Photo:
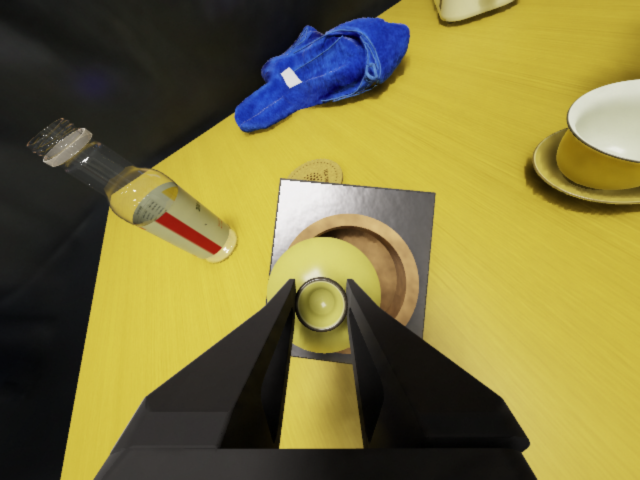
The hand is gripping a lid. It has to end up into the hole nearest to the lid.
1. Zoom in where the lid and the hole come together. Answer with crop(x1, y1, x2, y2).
crop(190, 160, 480, 450)
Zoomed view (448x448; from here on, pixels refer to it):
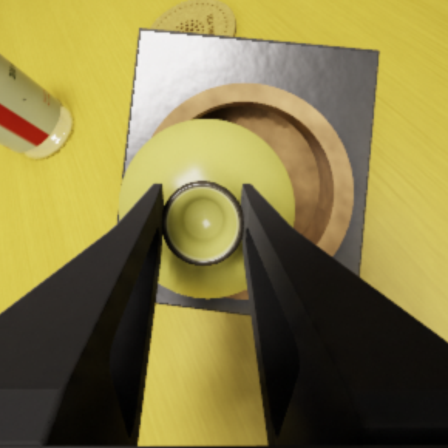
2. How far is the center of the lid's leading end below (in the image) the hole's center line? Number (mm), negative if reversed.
6.9
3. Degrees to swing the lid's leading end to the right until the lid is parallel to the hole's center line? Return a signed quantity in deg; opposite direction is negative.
-0.6
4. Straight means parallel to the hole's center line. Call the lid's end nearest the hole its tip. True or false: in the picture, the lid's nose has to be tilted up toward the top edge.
True
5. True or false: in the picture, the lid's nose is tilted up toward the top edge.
False
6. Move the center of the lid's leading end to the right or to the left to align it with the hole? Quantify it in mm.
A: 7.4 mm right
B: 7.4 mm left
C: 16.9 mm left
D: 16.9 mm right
D
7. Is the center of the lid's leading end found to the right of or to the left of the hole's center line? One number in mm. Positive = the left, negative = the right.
16.9
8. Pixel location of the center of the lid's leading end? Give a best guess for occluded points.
x=205, y=206
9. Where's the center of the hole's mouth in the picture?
x=244, y=189
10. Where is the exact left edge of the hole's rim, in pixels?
x=156, y=189
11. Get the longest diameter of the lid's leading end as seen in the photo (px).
178 px
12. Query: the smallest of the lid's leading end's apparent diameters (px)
174 px
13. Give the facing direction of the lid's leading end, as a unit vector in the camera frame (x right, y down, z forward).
[0.05, 0.07, 1.00]
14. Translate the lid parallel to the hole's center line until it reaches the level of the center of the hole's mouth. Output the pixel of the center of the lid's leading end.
x=205, y=205
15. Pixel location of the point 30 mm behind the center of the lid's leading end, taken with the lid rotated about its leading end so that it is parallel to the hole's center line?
x=203, y=224
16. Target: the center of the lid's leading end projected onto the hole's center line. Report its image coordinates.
x=244, y=190
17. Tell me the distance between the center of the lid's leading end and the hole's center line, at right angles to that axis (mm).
18.3 mm
